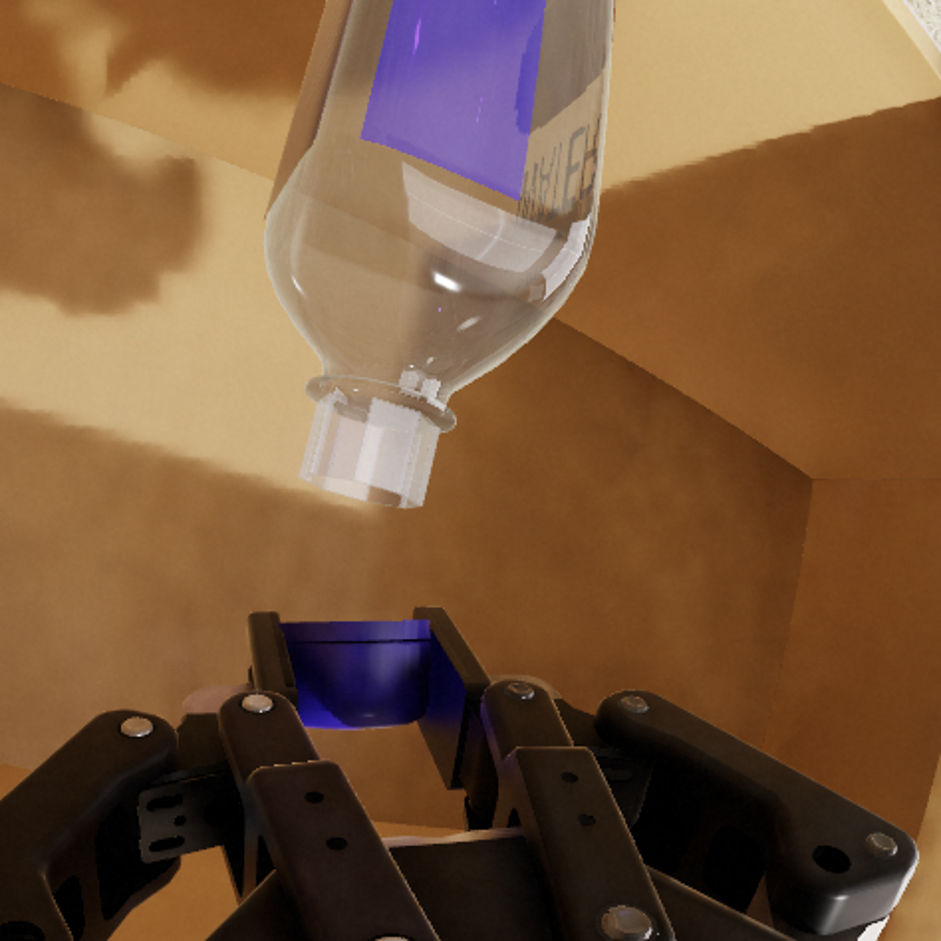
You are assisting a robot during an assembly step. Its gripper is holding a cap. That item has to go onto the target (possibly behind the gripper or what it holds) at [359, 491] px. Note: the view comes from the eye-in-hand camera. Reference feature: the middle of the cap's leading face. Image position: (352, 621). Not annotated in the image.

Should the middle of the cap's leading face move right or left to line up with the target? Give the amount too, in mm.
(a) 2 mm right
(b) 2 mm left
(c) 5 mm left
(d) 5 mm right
c
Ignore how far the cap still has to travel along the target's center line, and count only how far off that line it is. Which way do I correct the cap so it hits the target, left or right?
left
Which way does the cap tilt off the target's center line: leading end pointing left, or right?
Left
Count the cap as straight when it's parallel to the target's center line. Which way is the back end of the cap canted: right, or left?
It's canted right.
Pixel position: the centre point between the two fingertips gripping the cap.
(343, 650)
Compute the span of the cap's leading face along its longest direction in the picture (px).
155 px
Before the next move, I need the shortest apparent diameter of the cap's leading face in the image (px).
1 px
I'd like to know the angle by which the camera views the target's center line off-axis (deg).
82°
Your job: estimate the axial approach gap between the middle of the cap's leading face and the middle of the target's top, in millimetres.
26 mm
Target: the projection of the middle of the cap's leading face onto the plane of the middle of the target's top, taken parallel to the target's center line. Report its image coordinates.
(383, 497)
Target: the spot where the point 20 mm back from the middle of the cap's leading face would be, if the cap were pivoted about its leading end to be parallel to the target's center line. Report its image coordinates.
(326, 718)
